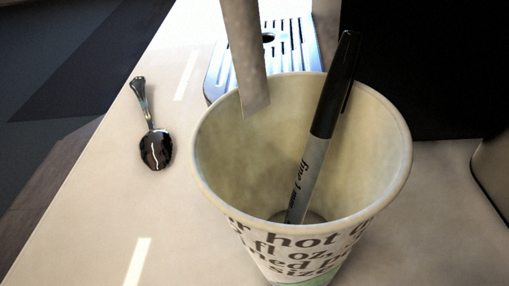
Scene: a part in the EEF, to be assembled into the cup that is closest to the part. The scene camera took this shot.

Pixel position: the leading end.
(257, 111)
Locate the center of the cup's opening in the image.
(294, 130)
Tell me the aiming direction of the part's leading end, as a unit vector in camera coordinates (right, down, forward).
[0.12, 0.63, 0.76]
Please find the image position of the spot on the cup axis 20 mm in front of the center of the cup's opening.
(293, 90)
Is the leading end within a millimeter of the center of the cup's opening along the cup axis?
yes
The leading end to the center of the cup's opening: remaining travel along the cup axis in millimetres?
0.9 mm
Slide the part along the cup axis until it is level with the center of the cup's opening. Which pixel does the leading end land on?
(257, 113)
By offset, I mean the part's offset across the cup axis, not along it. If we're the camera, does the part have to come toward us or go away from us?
toward us
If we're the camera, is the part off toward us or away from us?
away from us
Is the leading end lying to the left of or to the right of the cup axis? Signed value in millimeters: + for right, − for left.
-14.9
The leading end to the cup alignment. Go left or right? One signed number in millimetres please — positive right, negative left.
14.9
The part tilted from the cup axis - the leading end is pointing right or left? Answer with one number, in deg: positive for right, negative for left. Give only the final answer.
-0.4
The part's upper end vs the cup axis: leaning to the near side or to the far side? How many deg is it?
4.3° to the near side
